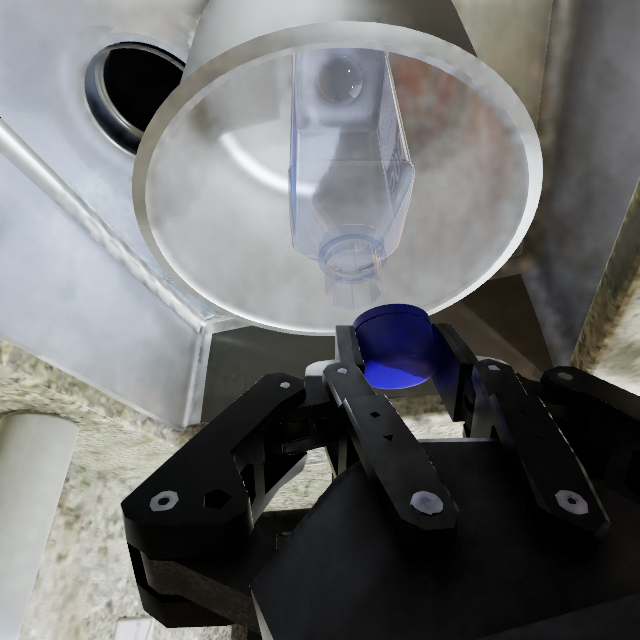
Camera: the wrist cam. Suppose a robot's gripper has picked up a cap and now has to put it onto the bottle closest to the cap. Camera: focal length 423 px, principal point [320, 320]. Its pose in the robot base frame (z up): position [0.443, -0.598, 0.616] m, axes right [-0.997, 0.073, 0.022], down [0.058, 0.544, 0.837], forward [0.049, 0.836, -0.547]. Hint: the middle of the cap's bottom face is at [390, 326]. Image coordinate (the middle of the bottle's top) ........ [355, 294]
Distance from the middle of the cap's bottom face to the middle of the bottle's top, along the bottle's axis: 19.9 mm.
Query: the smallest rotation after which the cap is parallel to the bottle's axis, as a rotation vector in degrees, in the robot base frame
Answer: [-1, 0, 0]
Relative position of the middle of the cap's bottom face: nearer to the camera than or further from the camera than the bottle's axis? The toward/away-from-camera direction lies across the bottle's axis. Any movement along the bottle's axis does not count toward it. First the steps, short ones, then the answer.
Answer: Leading end at [390, 326], bottle at [355, 294]
Gap along the axis ≈ 19.9 mm
Pushed straight on, it lands at [385, 287]
Its miss has a component of 3.4 px nearer to the camera
Scale that way ≈ 1.37 px/mm
Offset = 3.4 / 1.37 = 2.5 mm
Answer: Nearer
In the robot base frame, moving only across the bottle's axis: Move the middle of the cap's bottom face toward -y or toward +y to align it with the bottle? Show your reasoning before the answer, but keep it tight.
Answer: Move to the right ≈ -13.3 mm, along [-1.00, -0.09, 0.00]
Move further from the camera ≈ 2.5 mm, along [-0.09, 1.00, 0.00]
y: -13.3 × -0.09 + 2.5 × 1.0 = 3.7 mm
Answer: +y
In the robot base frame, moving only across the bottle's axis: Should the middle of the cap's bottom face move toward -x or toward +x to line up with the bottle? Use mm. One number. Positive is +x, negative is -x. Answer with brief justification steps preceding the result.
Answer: Move to the right ≈ -13.3 mm, along [-1.00, -0.09, 0.00]
Move further from the camera ≈ 2.5 mm, along [-0.09, 1.00, 0.00]
x: -13.3 × -1.0 + 2.5 × -0.09 = 13.1 mm
Answer: 13.1
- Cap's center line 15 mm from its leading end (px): [395, 358]
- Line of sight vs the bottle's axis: 54°
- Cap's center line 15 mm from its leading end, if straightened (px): [394, 359]
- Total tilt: 1°
